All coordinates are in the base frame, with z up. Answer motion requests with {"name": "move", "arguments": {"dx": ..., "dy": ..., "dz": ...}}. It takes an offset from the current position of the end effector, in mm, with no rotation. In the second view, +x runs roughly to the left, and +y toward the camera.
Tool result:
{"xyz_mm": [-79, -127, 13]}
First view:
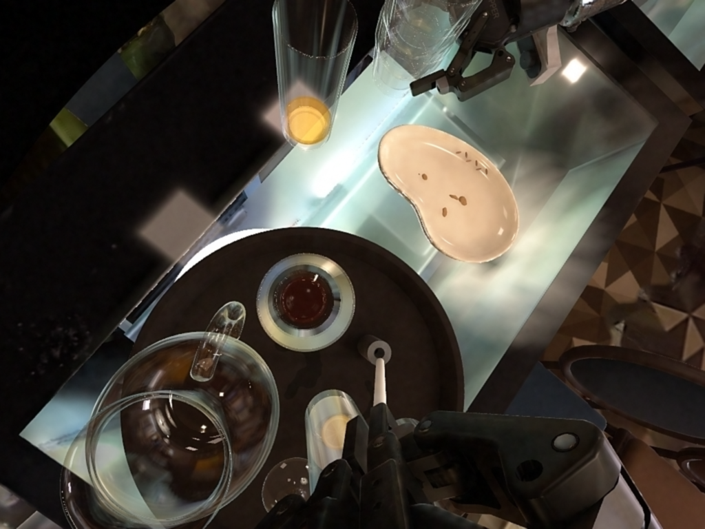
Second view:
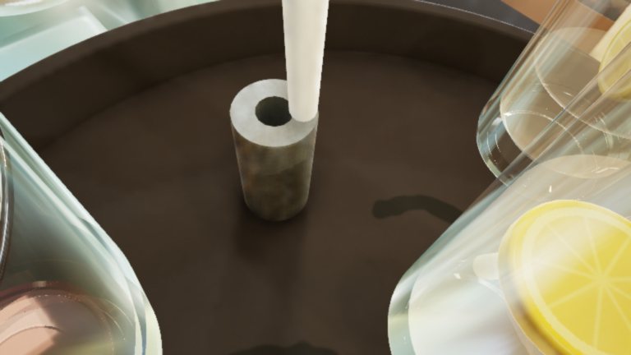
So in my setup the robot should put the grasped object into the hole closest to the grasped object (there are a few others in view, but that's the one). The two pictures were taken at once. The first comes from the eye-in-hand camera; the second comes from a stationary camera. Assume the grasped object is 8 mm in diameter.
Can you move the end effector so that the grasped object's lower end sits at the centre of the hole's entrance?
{"name": "move", "arguments": {"dx": 8, "dy": -2, "dz": -3}}
